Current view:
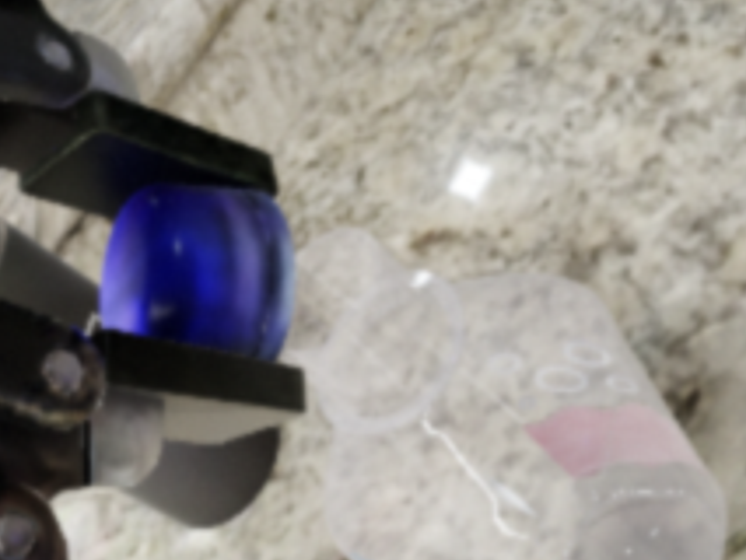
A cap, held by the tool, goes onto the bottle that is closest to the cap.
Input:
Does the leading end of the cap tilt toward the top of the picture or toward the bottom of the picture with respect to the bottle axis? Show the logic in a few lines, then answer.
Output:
Leading end at (247, 289)
20 mm back along its center line: (126, 280)
If it were straight, that would be at (156, 220)
The difference has a component of 66.6 px toward the bottom of the picture
At about 6.85 px/mm, that's 66.6 / 6.85 = 9.7 mm
Its rear end leans asin(9.7 / 20) = 29° that way, so its leading end points toward the top of the picture
So: up
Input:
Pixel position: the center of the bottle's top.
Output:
(319, 292)
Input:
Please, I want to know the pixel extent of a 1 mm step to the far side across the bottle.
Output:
3.7
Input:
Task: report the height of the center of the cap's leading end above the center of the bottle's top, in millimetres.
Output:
12.8
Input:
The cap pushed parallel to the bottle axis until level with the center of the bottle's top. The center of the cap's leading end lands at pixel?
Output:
(297, 328)
